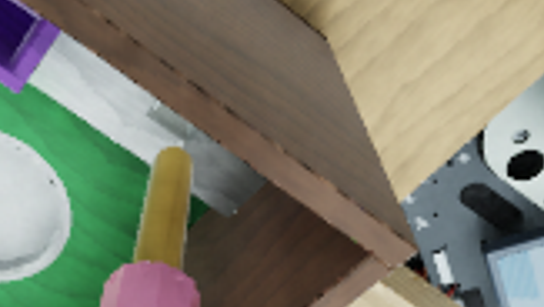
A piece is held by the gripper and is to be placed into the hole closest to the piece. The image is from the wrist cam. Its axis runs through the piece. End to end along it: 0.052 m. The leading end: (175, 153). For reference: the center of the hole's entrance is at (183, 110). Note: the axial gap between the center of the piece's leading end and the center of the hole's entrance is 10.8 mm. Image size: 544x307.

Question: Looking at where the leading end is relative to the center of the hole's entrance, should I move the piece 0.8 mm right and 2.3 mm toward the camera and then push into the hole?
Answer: Not yet. Swing the piece's tail end 2° right and 8° toward the camera, pivoting on its leading end. Then make that move, and slide it straight in.
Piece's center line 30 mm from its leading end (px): (152, 296)
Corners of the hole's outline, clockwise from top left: (179, 78), (218, 106), (187, 141), (149, 114)
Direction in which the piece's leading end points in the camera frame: [0.15, -0.64, 0.75]
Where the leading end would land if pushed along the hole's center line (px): (177, 122)
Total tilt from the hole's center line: 8°
